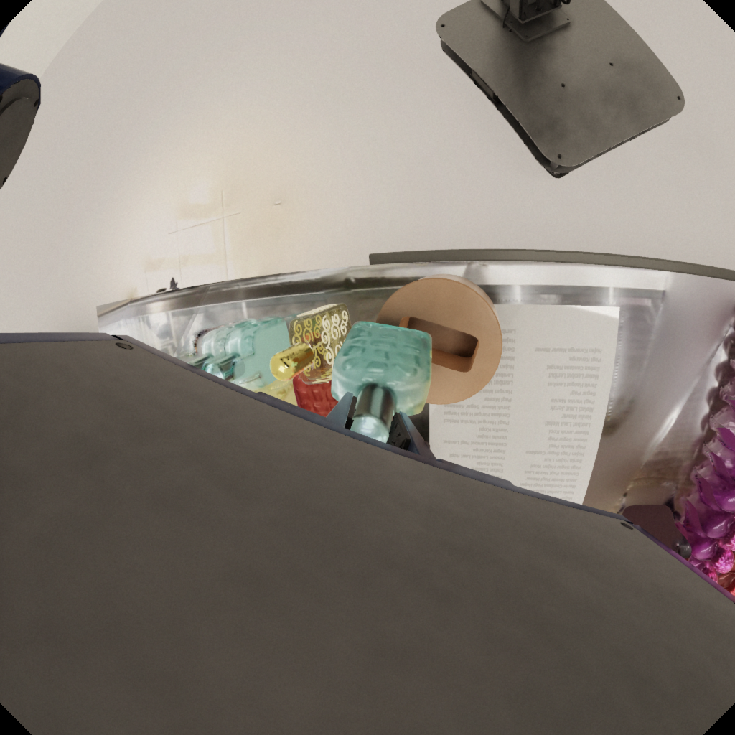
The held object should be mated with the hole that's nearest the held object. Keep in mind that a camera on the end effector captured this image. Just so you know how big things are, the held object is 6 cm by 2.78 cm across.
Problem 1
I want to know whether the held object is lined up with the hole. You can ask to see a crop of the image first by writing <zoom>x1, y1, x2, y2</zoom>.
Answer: <zoom>260, 200, 560, 500</zoom>
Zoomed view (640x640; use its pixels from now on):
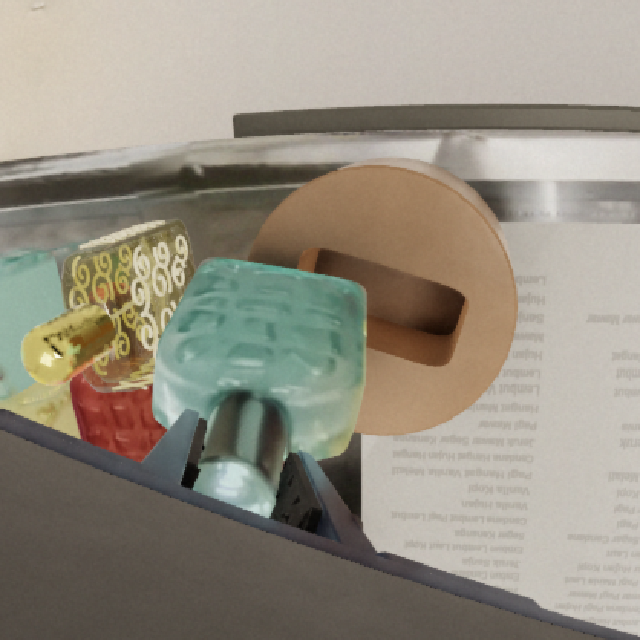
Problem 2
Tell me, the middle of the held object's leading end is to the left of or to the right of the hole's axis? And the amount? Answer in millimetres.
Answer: left, 33 mm
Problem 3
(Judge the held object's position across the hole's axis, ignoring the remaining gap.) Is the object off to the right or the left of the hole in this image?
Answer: The left
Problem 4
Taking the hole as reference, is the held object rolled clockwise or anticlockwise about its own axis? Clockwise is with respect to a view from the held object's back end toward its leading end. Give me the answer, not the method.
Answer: anticlockwise
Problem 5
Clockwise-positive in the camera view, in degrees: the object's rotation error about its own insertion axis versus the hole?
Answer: -4°
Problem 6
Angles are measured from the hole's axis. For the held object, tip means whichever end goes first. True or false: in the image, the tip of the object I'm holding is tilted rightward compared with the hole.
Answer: False
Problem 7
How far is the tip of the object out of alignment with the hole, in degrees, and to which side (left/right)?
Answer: 9 degrees, left
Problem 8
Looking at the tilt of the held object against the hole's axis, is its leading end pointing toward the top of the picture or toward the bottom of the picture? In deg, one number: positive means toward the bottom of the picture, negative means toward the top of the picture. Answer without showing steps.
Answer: -10
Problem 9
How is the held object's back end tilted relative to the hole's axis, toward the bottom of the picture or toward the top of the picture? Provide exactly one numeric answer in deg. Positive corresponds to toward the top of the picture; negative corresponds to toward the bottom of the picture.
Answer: -10
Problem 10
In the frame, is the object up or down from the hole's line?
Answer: It's up from the line in the frame.
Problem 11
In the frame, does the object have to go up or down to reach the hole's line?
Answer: It has to go down in the frame.
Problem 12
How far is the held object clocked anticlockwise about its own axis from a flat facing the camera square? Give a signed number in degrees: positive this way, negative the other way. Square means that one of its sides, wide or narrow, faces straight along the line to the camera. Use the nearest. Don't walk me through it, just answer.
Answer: 5
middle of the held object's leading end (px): [279, 301]
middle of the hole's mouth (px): [376, 307]
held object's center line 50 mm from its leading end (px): [261, 373]
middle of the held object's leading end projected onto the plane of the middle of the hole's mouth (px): [286, 295]
